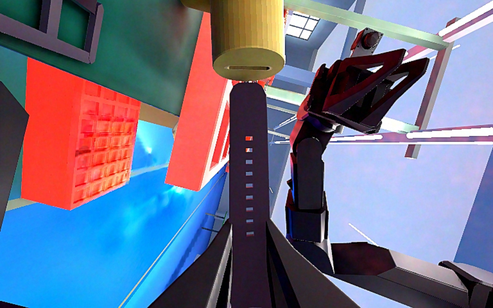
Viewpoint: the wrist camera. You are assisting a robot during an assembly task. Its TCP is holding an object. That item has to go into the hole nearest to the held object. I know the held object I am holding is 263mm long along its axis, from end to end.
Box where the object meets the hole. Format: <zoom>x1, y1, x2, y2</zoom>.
<zoom>160, 30, 340, 210</zoom>
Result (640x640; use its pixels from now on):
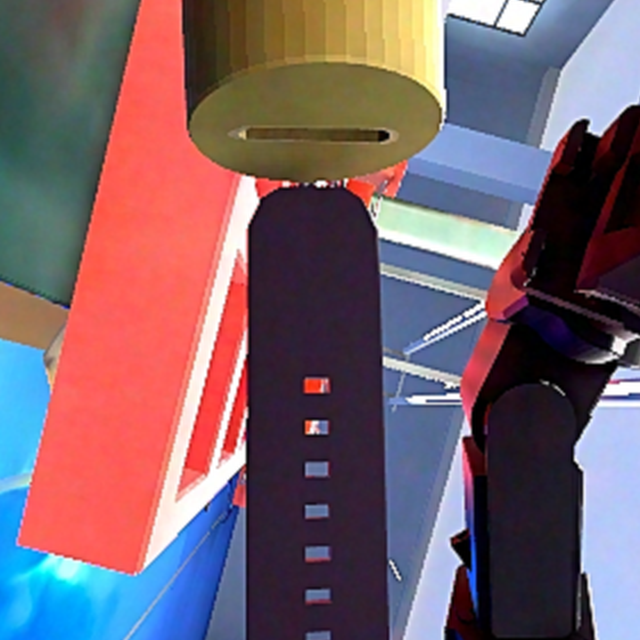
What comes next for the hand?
Move the object 1 mm to the right and 6 mm nearer to the camera. Then slide it straight in.
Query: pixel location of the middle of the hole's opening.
[315, 134]
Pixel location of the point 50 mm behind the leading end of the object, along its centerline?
[322, 515]
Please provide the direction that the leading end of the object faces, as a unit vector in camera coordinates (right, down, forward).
[-0.03, -1.00, 0.01]
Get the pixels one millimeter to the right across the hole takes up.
6.9
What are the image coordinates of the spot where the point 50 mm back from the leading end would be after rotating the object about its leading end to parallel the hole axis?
[324, 514]
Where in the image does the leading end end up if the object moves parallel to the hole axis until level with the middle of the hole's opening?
[310, 151]
